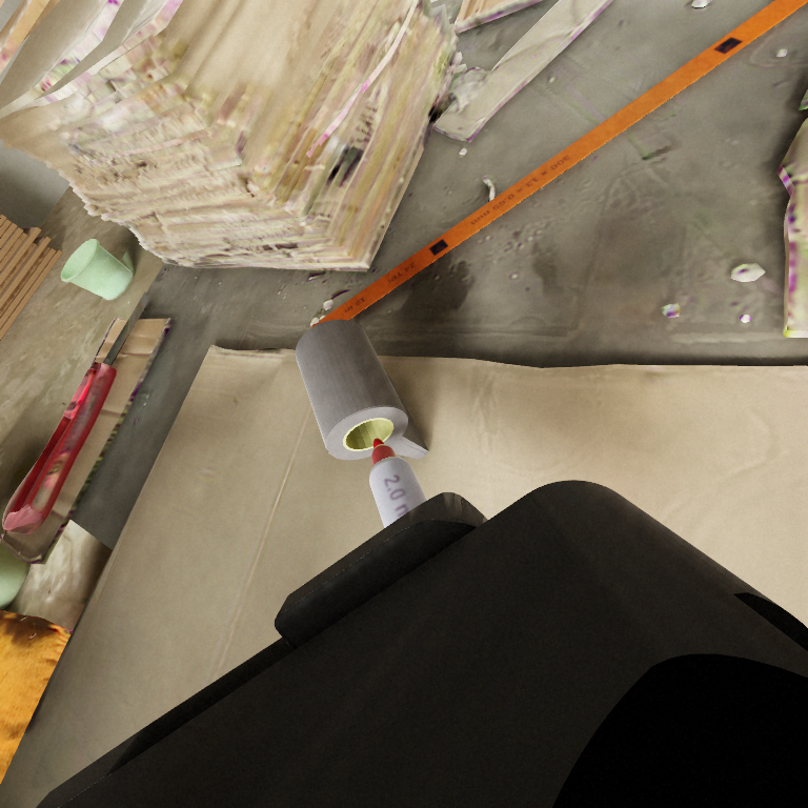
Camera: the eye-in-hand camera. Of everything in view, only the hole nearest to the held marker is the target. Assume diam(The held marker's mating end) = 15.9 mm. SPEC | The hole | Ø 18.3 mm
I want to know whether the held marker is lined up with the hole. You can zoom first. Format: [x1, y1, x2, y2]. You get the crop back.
[280, 390, 450, 560]
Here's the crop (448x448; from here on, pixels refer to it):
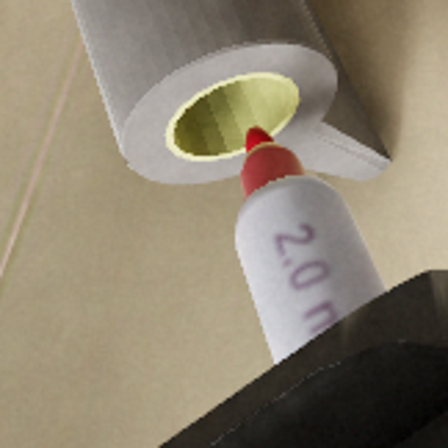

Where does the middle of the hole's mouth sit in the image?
[233, 118]

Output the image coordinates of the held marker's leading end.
[253, 130]

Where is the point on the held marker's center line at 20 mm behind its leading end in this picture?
[292, 228]

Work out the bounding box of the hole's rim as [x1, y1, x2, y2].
[173, 77, 292, 156]

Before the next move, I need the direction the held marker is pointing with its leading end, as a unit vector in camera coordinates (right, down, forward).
[-0.32, -0.59, 0.74]

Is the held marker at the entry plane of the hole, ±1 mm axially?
yes

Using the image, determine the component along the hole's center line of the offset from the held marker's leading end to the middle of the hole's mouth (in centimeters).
0.03 cm

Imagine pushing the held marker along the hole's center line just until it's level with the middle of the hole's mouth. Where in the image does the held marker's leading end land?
[252, 128]

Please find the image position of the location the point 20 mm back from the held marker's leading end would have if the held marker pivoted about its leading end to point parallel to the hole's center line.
[303, 245]

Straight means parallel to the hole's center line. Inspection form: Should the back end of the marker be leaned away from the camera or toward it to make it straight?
The back end should be leaned 15° away from the camera.

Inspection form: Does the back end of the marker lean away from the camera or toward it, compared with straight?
The back end leans 15° toward the camera.

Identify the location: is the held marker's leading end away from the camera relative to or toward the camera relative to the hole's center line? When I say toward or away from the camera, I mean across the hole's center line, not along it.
away

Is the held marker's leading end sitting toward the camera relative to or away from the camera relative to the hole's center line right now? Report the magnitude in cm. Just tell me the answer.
away, 0.48 cm

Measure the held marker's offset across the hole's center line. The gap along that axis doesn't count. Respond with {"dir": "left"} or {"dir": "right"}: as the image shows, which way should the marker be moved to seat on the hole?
{"dir": "left"}

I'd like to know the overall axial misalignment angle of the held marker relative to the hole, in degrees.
15°
